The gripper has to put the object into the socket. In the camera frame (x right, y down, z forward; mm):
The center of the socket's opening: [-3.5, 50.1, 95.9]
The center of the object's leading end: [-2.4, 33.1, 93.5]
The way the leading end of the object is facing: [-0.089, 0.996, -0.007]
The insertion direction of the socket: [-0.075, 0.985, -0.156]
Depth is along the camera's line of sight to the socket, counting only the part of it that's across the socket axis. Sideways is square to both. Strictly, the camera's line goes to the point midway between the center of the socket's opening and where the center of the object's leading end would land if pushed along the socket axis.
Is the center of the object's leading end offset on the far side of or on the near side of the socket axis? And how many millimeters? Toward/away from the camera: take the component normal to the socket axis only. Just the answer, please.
Near side, 5.0 mm

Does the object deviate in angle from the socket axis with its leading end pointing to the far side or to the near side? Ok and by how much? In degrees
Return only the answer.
Far side, 9°

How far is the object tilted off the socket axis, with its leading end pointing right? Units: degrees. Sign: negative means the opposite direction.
-1
